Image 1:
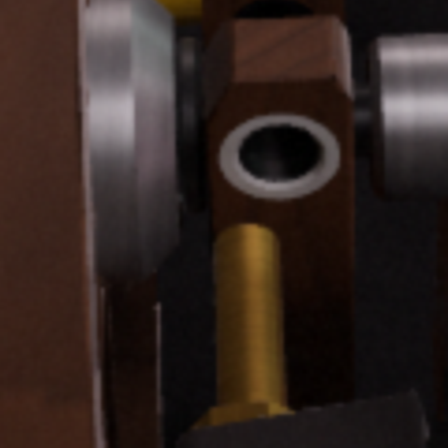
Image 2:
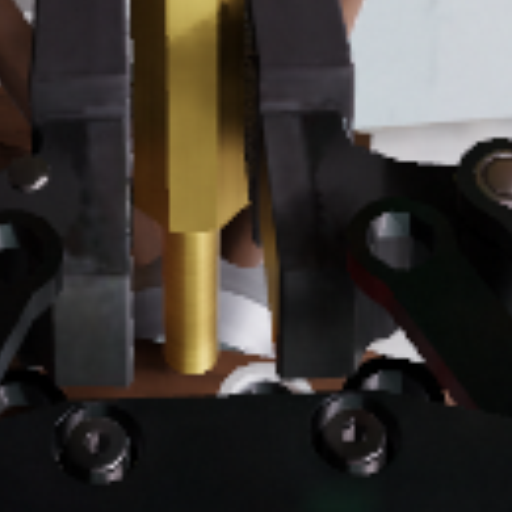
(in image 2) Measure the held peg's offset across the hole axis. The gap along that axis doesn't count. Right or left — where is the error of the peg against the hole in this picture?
Left

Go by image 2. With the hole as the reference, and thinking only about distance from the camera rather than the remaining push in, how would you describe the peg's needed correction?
Closer to the camera

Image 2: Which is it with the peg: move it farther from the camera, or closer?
Move it closer to the camera, 3.3 mm.

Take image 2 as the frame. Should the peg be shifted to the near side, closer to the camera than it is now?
Yes
